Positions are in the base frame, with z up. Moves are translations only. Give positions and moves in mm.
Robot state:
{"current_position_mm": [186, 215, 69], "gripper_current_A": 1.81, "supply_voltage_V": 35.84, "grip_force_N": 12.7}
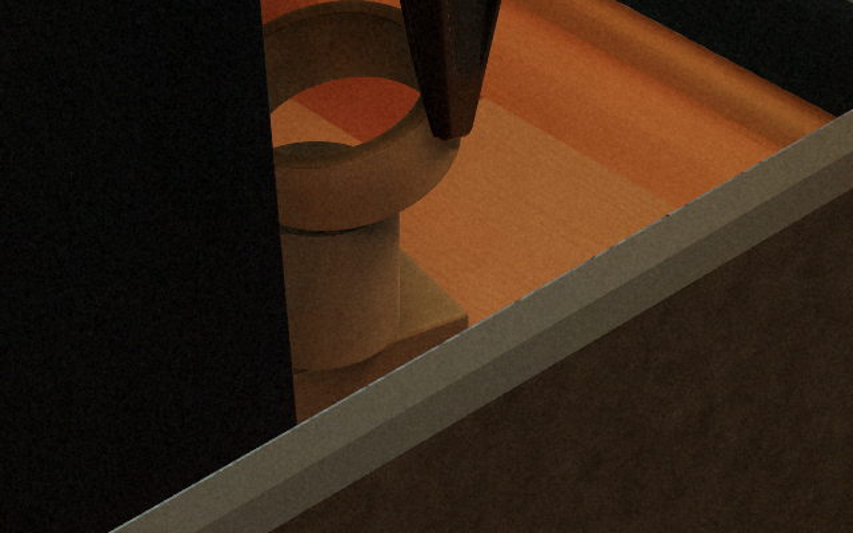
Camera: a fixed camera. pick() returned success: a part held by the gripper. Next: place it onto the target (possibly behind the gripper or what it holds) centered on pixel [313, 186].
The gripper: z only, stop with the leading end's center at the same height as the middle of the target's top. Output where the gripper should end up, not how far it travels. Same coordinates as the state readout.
[186, 215, 64]
